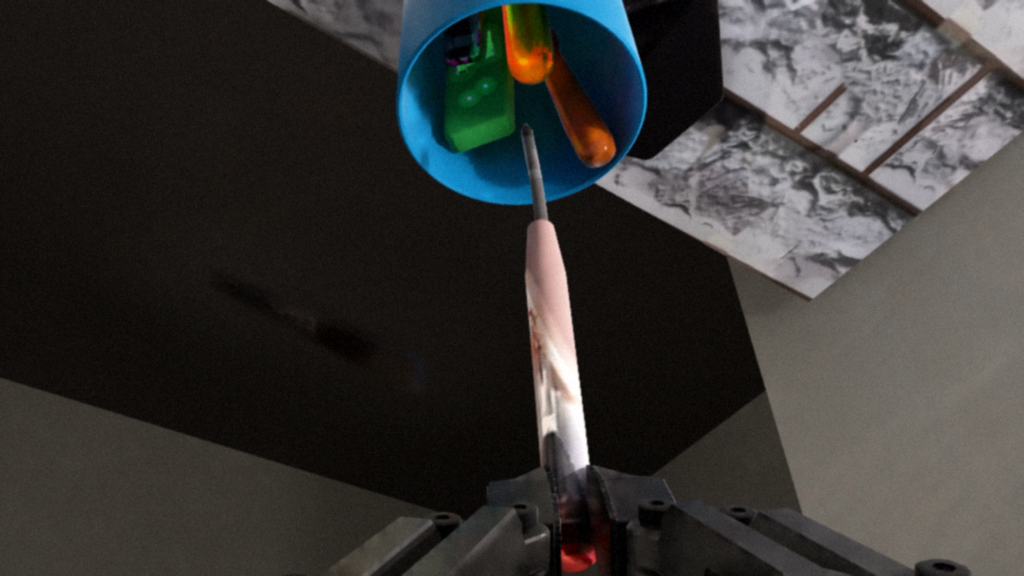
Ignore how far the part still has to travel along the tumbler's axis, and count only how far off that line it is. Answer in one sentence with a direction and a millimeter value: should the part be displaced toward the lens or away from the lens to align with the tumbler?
It should be displaced 4.0 mm toward the lens.
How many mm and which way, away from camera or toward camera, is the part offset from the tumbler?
4.0 mm away from the camera.
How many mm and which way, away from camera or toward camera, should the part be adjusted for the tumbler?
4.0 mm toward the camera.
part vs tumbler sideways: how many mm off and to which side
0.7 mm, right
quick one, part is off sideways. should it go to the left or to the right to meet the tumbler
to the left
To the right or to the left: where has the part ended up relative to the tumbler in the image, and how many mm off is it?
To the right, 0.7 mm
